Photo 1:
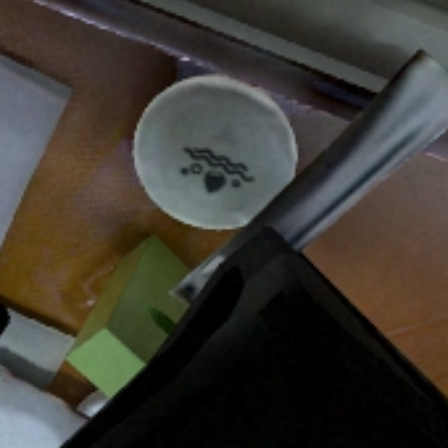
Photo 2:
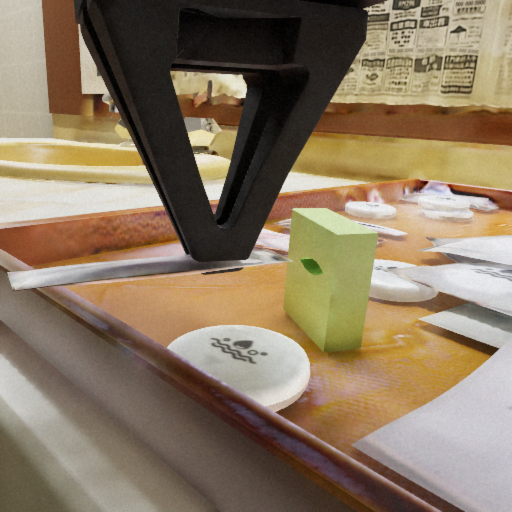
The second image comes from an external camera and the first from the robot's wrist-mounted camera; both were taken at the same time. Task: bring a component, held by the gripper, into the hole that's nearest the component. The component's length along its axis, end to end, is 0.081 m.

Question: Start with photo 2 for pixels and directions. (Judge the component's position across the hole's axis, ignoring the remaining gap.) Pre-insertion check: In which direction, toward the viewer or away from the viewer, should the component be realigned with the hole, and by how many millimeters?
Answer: Away from the viewer, 3.0 mm
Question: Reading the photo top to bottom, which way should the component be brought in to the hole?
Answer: Toward the bottom
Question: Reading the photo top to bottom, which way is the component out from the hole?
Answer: Toward the top
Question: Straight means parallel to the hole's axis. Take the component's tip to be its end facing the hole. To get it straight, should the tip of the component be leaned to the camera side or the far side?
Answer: Lean it 6° to the camera side.
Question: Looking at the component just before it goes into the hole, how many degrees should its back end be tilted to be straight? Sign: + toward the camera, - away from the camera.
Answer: -6°
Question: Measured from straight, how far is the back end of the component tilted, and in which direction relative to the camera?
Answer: 6°, toward the camera
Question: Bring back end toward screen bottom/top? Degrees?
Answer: Toward screen top, 2°
